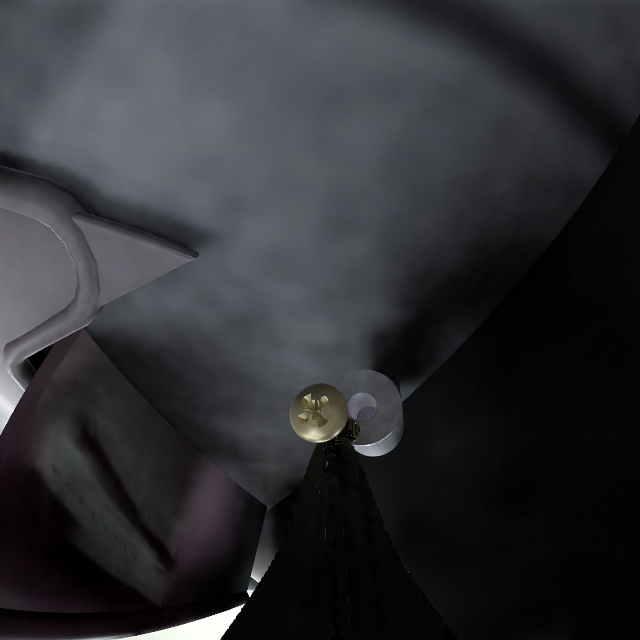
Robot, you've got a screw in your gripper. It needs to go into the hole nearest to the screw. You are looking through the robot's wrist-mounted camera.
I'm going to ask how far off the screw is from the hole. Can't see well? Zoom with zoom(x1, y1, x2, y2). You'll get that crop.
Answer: zoom(290, 350, 450, 510)
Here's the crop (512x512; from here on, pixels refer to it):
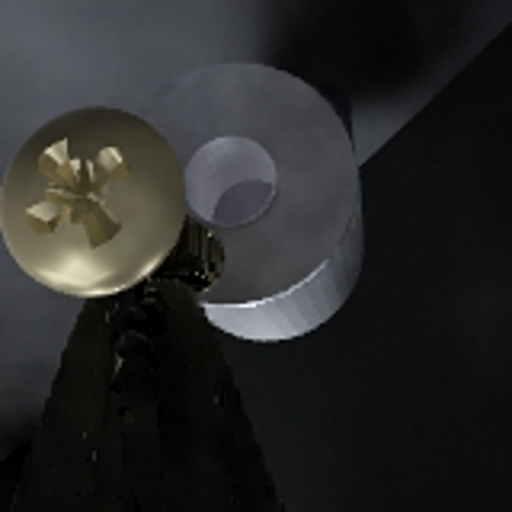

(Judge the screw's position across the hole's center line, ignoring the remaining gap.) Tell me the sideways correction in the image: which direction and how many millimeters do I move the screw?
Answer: Right, 3 mm

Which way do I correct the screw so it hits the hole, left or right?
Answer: right

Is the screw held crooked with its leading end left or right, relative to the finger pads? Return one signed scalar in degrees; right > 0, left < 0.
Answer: 14.5

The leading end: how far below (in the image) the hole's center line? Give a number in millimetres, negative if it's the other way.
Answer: 7

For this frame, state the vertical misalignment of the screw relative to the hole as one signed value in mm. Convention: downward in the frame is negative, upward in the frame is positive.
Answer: -7 mm
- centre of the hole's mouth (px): (230, 180)
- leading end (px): (190, 260)
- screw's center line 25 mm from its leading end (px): (90, 201)
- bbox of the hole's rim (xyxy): [184, 136, 276, 226]
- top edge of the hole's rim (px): (228, 136)
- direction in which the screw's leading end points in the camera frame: [0.33, 0.45, 0.83]
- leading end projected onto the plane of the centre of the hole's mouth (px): (194, 264)
